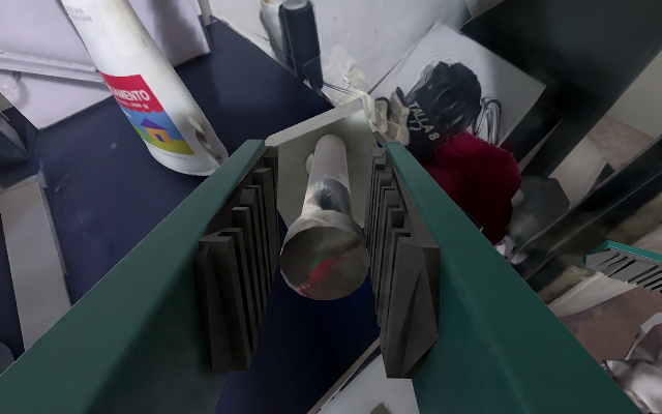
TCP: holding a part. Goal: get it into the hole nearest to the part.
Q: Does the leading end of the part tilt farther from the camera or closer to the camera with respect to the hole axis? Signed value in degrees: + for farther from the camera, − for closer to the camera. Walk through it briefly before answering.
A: Leading end at (330, 149)
50 mm back along its center line: (328, 182)
If it were straight, that would be at (327, 179)
The difference has a component of 2.8 px farther from the camera
At about 2.37 px/mm, that's 2.8 / 2.37 = 1.2 mm
Its rear end leans asin(1.2 / 50) = 1° that way, so its leading end points closer to the camera
Answer: -1

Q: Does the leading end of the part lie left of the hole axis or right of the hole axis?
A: right

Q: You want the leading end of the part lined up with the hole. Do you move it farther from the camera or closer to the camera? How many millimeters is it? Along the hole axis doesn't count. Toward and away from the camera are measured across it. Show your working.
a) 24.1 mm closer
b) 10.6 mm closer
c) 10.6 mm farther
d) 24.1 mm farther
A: Leading end at (330, 149), hole at (321, 165)
Gap along the axis ≈ 2.0 mm
Pushed straight in, it lands at (330, 148)
Its miss has a component of 18.8 px closer to the camera
Scale that way ≈ 1.77 px/mm
Offset = 18.8 / 1.77 = 10.6 mm
Answer: c

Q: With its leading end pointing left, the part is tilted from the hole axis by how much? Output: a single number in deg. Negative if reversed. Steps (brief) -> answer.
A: Leading end at (330, 149)
50 mm back along its center line: (328, 182)
If it were straight, that would be at (327, 179)
The difference has a component of 1.6 px right
At about 2.5 px/mm, that's 1.6 / 2.5 = 0.6 mm
Its rear end leans asin(0.6 / 50) = 1° that way, so its leading end points left
Answer: +1
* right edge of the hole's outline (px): (336, 168)
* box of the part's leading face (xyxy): [316, 134, 345, 163]
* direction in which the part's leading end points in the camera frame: [0.01, -0.43, 0.90]
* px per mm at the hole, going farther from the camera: 1.7
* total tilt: 2°
